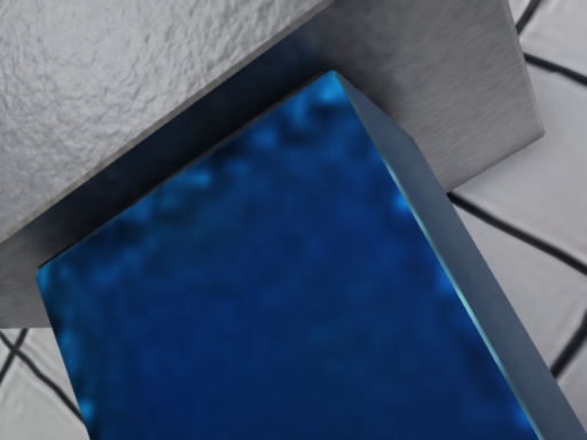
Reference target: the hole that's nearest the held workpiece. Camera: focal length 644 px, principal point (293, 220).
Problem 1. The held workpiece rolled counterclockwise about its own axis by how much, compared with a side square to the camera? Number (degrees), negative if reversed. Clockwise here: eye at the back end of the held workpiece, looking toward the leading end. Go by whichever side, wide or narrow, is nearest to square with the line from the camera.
21.8

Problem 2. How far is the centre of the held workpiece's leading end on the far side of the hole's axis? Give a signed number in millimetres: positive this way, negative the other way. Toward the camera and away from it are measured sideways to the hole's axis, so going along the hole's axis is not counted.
-4.4

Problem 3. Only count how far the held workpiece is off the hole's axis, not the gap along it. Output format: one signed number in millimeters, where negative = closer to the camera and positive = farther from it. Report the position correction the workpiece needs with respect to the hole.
4.4

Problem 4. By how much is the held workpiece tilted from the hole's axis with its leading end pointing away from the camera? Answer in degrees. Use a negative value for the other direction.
-0.5

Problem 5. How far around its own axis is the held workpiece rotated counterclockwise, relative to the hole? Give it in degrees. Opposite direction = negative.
-0.9

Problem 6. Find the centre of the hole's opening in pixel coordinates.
(233, 196)

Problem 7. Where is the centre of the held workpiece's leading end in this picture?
(233, 193)

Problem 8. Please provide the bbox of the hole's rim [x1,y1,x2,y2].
[35, 64, 406, 280]

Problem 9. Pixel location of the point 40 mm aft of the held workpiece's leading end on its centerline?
(344, 433)

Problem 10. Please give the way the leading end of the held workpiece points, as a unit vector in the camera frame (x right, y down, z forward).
[-0.42, -0.85, 0.31]

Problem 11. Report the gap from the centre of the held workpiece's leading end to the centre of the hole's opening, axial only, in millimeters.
1.3 mm

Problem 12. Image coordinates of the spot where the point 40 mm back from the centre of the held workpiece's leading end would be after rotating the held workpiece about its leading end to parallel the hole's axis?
(340, 435)

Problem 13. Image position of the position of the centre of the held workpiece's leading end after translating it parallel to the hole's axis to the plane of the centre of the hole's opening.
(229, 186)

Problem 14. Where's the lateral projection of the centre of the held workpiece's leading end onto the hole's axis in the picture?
(236, 203)
